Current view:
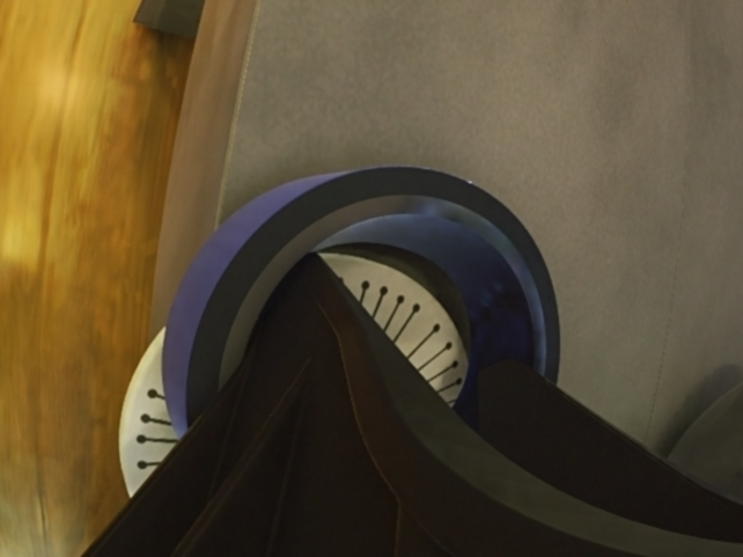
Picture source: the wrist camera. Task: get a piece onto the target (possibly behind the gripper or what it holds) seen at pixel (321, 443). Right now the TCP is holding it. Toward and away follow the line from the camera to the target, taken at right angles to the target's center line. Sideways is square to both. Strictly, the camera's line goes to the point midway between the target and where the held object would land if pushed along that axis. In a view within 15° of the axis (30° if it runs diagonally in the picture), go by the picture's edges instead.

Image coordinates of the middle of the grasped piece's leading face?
(355, 362)
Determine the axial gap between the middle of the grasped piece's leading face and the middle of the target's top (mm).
7.0 mm
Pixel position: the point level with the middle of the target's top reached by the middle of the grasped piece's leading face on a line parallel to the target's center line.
(341, 354)
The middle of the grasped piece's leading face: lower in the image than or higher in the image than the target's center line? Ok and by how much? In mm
Higher, 22.5 mm
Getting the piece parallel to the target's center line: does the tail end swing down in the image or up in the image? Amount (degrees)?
Down, 3.5°
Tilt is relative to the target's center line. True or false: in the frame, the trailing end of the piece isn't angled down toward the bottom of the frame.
True
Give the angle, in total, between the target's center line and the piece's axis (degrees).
4.7°
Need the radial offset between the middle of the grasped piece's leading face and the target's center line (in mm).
26.4 mm
